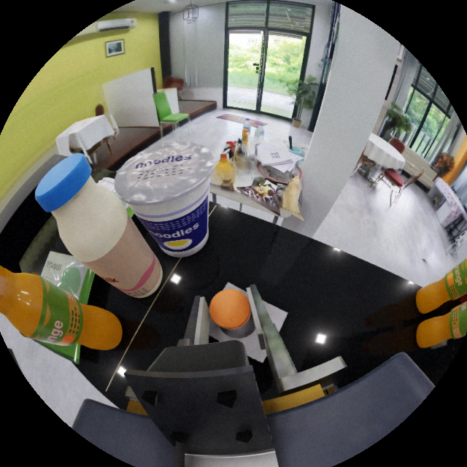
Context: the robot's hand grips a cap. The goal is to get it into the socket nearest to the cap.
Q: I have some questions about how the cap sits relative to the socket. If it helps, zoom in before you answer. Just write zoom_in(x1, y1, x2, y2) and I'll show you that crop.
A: zoom_in(180, 260, 280, 360)
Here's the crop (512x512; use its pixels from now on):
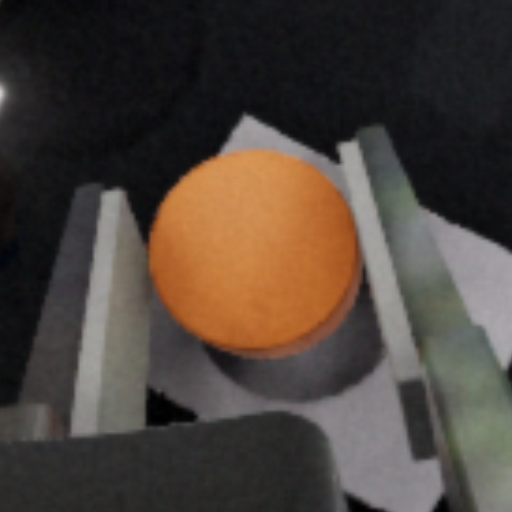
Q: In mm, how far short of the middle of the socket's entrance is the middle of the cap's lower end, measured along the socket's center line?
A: Hard to tell when looking along the axis: probably 0 to 9 mm. A look from the side would help.
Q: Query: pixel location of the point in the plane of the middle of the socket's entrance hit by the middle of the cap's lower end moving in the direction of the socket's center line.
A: (264, 270)
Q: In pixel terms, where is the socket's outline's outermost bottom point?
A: (298, 403)
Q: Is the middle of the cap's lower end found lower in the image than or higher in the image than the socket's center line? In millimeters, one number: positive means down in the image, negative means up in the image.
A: -5.5
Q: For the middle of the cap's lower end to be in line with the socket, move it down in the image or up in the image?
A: down
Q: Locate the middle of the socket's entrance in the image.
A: (297, 301)
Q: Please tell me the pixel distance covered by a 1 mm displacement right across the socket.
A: 5.8
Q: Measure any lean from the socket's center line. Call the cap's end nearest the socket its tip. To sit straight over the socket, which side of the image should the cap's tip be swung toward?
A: Left
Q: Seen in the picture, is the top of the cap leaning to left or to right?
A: left
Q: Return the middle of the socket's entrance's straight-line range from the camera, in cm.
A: 16.0 cm
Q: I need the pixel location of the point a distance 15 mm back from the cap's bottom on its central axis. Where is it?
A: (253, 250)
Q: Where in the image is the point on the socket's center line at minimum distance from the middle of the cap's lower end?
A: (300, 297)
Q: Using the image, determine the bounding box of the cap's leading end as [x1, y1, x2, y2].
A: [171, 175, 362, 358]
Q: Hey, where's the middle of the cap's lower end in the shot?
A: (265, 265)
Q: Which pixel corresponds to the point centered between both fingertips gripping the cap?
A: (241, 208)
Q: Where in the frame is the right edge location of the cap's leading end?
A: (362, 262)
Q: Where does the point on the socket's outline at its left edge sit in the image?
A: (192, 299)
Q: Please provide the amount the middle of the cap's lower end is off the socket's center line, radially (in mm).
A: 8.0 mm
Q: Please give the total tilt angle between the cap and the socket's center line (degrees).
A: 9°
